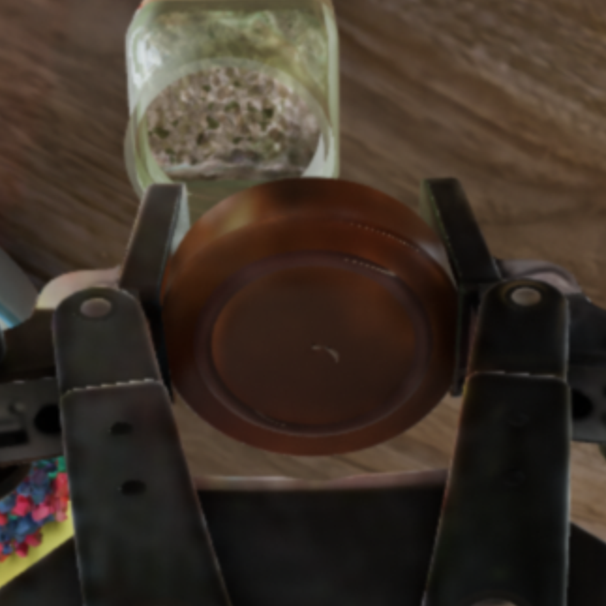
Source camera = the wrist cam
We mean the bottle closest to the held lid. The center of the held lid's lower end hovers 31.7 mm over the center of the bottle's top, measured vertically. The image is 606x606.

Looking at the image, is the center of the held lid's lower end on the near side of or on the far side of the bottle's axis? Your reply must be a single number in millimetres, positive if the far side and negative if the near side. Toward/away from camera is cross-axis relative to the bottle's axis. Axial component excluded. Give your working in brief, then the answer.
Leading end at (311, 304), bottle at (228, 156)
Gap along the axis ≈ 31.7 mm
Pushed straight on, it lands at (305, 208)
Its miss has a component of 50.0 px to the far side
Scale that way ≈ 4.81 px/mm
Offset = 50.0 / 4.81 = 10.4 mm
Answer: 10.4
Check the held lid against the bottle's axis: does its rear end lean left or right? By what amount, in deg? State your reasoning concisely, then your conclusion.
Leading end at (311, 304)
10 mm back along its center line: (313, 341)
If it were straight, that would be at (313, 342)
The difference has a component of 0.7 px left
At about 6.91 px/mm, that's 0.7 / 6.91 = 0.1 mm
Its rear end leans asin(0.1 / 10) = 1° that way, so its leading end points right
Answer: Left, 1°
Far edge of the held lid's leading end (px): (306, 413)
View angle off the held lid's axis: 34°
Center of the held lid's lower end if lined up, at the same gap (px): (218, 245)
